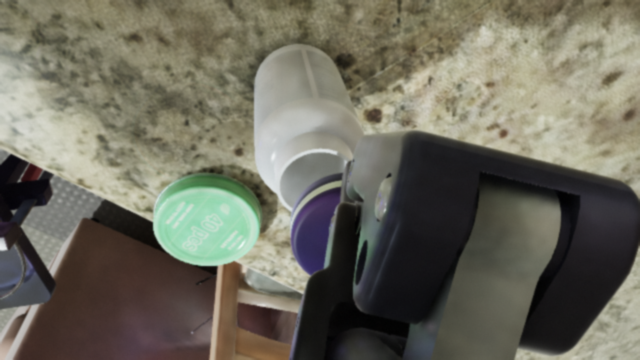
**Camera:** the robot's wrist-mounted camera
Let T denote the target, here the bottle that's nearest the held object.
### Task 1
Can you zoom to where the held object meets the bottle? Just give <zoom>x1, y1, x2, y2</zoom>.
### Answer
<zoom>250, 120, 440, 310</zoom>
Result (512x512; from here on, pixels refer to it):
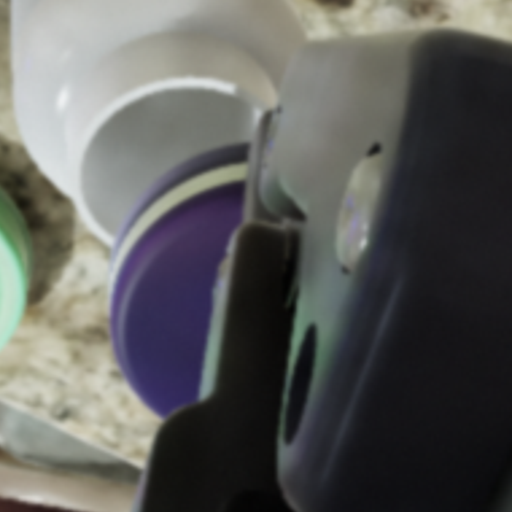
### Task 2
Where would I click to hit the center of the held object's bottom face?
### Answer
(254, 270)
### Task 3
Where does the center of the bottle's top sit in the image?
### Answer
(182, 175)
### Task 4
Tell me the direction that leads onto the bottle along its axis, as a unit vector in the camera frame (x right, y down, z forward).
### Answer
[-0.12, -0.56, 0.82]
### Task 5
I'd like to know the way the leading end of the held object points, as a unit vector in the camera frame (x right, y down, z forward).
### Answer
[-0.06, -0.45, 0.89]
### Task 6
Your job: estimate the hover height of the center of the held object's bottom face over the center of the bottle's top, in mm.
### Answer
21.8
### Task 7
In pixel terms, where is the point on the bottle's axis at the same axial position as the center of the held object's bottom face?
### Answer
(201, 267)
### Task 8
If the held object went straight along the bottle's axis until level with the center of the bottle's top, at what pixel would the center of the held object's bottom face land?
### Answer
(231, 179)
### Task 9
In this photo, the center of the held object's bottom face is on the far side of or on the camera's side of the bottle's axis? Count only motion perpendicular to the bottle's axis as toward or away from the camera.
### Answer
far side
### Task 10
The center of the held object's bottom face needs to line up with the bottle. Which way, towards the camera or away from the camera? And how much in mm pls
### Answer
2.8 mm towards
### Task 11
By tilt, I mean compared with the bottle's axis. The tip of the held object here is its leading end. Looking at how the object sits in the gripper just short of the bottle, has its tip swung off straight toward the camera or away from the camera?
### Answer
Its tip has swung 8° away from the camera.
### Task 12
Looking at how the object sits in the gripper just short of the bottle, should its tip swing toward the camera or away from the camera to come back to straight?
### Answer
Its tip should swing 8° toward the camera.
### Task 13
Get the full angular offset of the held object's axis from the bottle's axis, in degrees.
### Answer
8
